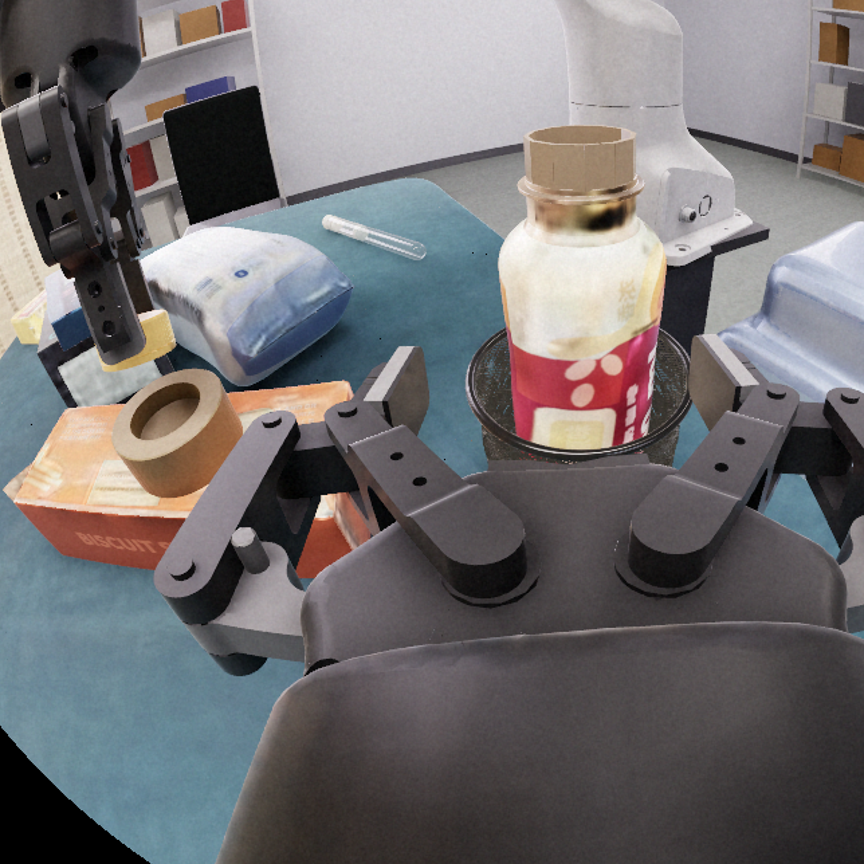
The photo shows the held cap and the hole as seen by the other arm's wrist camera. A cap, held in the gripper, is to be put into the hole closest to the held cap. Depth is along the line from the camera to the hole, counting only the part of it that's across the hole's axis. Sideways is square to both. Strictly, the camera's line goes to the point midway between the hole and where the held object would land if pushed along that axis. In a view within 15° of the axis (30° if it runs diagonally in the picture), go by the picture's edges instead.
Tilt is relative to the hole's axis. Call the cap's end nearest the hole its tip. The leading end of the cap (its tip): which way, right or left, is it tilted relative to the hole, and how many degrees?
Left, 10°
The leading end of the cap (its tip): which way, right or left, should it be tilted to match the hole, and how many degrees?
Right, 10°
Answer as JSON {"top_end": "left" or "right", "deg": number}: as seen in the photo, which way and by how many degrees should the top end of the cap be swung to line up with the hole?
{"top_end": "left", "deg": 10}
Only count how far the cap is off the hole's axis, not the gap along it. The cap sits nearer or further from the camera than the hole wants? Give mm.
Further, 5 mm.
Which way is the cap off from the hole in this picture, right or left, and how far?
Right, 2 mm
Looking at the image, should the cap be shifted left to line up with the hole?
Yes
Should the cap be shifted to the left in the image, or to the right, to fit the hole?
It should be shifted to the left.
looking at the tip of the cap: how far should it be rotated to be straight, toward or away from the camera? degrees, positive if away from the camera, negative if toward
+13°
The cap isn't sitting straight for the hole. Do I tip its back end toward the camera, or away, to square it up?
Toward
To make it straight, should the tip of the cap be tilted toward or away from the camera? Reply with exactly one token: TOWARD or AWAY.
AWAY
